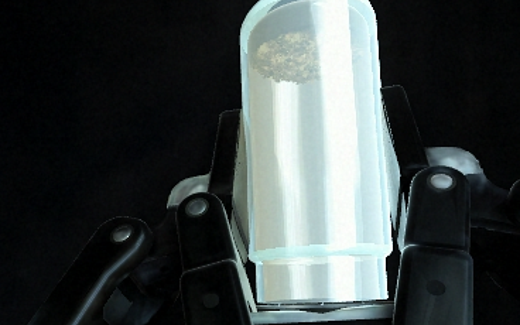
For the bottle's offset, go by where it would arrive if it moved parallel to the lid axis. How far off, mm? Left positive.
1.9 mm

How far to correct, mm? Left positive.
-1.9 mm

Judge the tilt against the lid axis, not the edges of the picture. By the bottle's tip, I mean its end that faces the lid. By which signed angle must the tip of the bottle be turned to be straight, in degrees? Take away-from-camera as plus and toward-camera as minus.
-2°
